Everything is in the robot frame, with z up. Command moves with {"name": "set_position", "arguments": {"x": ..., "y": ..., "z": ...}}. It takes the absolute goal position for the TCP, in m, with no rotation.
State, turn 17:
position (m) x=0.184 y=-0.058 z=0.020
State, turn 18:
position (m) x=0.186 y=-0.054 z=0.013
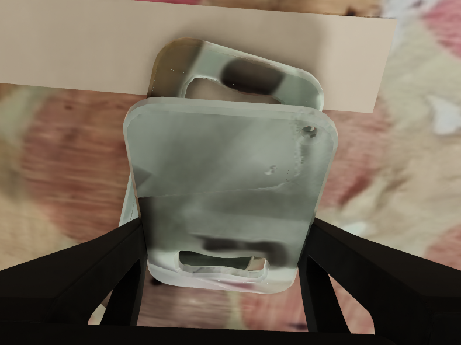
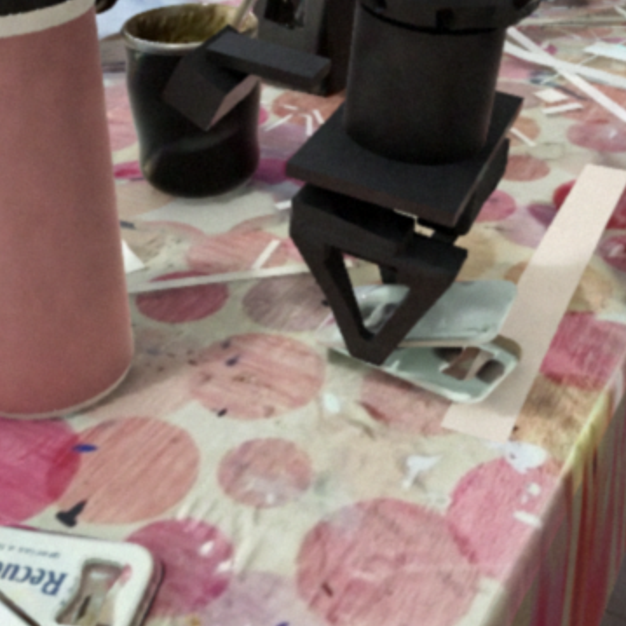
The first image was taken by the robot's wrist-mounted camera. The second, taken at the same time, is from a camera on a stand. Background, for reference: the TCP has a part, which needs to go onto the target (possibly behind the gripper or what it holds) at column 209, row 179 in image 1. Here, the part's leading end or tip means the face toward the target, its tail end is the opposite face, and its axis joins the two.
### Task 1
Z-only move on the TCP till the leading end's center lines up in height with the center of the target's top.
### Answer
{"name": "set_position", "arguments": {"x": 0.186, "y": -0.054, "z": -0.002}}
